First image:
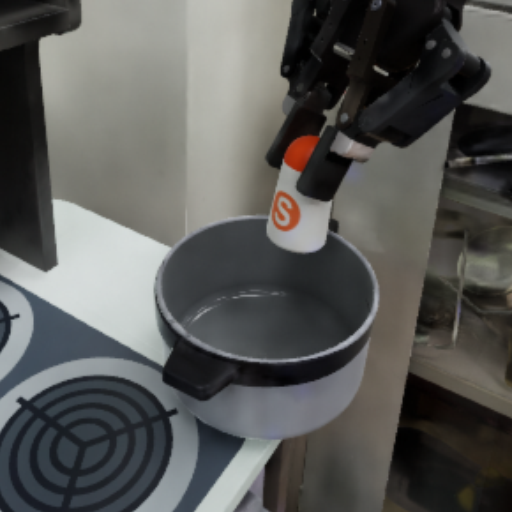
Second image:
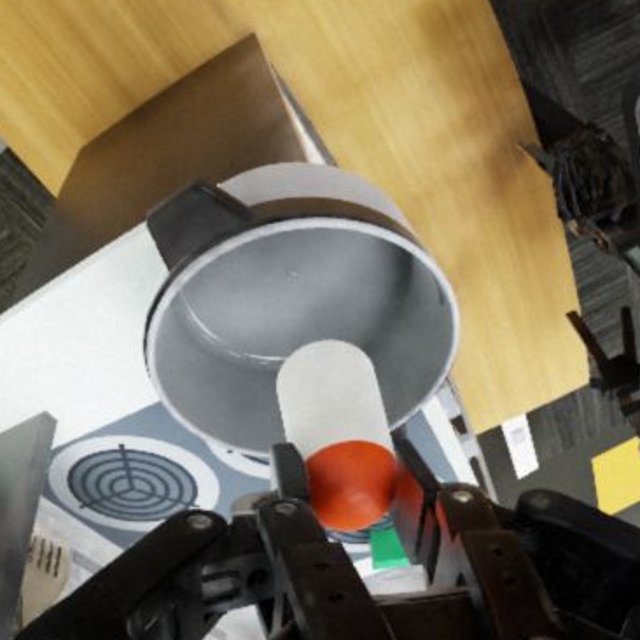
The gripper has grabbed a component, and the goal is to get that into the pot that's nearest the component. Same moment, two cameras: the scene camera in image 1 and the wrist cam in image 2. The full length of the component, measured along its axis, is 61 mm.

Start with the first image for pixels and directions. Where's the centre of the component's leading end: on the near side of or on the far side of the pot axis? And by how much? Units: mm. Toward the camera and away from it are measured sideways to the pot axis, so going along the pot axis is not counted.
6.1 mm to the far side
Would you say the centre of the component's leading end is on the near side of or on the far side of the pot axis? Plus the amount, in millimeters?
6.1 mm to the far side
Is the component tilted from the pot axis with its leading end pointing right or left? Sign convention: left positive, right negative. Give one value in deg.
7
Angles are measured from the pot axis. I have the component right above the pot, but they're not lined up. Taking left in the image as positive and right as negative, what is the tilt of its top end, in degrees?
-7°
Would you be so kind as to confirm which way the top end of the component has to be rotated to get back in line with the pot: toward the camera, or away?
Toward
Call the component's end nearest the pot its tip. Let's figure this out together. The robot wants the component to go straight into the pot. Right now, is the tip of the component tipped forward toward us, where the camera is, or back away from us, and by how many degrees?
Forward toward us, 5 degrees.
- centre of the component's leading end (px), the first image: (295, 238)
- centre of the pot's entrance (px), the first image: (267, 277)
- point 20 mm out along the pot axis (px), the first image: (269, 248)
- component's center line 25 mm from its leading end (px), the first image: (303, 198)
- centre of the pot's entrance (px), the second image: (307, 362)
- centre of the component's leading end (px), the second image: (324, 377)
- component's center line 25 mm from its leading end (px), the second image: (335, 427)
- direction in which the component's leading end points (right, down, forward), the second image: [0.05, -0.55, 0.83]
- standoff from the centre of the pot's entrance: 23.6 mm
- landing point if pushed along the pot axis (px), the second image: (315, 332)
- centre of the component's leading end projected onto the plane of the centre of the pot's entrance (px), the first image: (292, 272)
